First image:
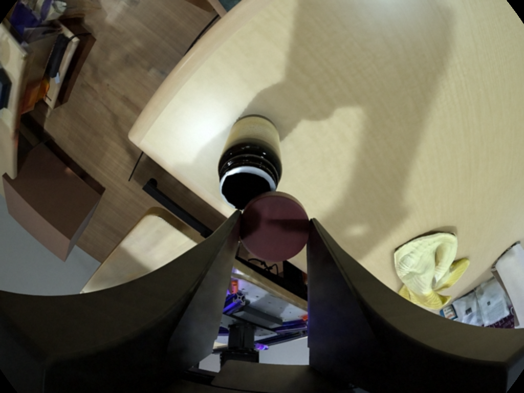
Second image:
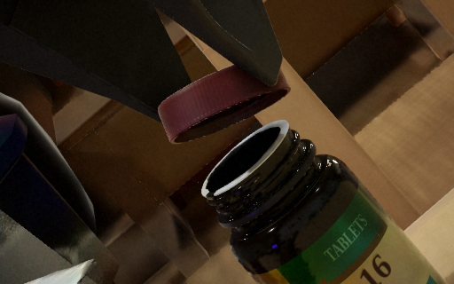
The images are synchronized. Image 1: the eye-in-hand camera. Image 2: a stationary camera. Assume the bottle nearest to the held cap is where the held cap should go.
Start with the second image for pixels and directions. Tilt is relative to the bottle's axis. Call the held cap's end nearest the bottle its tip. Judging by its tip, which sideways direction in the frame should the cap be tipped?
Right

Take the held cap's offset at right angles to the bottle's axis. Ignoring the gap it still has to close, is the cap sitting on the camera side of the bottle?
Yes

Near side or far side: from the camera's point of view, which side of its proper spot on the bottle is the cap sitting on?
Near side

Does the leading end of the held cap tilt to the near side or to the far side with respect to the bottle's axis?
near side

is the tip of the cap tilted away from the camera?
no
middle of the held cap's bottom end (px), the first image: (274, 224)
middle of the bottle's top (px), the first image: (247, 191)
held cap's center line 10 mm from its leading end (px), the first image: (274, 230)
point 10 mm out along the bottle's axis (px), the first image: (246, 201)
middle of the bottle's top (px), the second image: (243, 157)
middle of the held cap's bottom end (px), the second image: (231, 116)
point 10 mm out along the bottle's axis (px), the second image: (224, 134)
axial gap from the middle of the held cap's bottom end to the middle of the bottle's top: 17.8 mm
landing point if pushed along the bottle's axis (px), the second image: (267, 158)
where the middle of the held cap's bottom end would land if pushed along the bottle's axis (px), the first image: (273, 204)
